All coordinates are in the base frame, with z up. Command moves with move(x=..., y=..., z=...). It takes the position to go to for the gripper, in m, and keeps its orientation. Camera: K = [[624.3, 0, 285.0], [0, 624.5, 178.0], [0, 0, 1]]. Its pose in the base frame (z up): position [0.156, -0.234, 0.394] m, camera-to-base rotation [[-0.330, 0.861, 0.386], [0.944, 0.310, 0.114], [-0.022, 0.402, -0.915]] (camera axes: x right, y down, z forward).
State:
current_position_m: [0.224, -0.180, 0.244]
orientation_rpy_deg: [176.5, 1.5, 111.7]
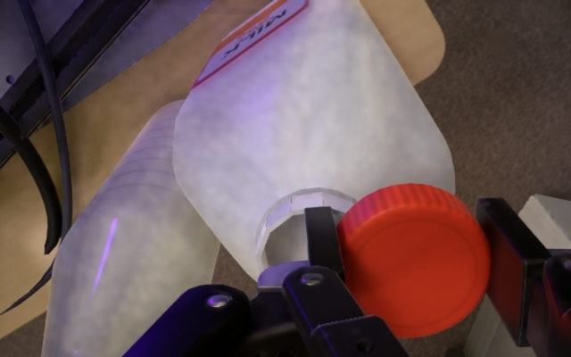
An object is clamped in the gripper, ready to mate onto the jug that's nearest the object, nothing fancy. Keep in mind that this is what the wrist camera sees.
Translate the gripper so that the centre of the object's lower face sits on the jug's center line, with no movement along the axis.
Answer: move(x=0.238, y=-0.199, z=0.244)
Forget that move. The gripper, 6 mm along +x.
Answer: move(x=0.230, y=-0.180, z=0.244)
